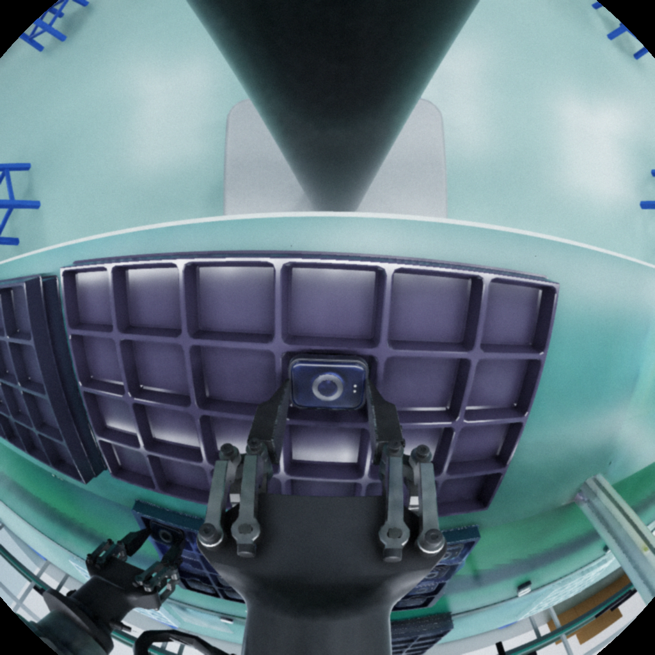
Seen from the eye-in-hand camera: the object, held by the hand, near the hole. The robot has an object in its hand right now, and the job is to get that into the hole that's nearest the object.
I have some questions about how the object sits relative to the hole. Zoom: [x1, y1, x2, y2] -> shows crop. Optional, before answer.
[230, 300, 420, 490]
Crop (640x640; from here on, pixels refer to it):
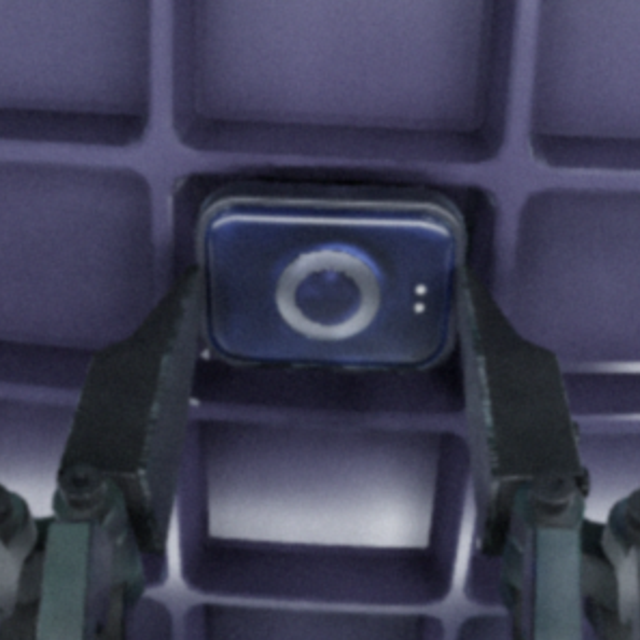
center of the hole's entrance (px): [329, 303]
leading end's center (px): [329, 270]
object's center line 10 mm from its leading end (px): [328, 296]
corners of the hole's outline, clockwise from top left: [169, 170], [502, 187], [474, 418], [174, 403]
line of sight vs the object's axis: 29 degrees
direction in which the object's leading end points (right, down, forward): [0.03, -0.32, 0.95]
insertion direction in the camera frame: [0.03, -0.26, 0.97]
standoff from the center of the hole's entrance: 9.5 mm
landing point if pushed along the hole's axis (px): [330, 251]
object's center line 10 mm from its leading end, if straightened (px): [328, 293]
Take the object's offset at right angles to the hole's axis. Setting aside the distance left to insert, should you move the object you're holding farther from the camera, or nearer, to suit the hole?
Farther
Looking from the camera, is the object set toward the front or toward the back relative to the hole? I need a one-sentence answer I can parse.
It is set toward the front.
